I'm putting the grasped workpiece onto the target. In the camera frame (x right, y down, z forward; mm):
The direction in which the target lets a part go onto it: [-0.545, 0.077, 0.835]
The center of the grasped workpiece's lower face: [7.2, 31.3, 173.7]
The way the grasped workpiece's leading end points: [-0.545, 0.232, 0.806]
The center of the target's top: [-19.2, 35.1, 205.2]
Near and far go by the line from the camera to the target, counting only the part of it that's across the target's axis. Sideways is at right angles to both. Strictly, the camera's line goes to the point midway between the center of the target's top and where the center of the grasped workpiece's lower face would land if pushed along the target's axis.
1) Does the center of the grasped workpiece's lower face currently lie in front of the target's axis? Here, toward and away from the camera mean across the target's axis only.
no

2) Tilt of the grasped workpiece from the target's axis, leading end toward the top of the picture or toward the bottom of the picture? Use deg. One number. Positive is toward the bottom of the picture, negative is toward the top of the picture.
9

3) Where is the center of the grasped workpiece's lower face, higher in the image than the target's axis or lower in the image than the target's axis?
higher
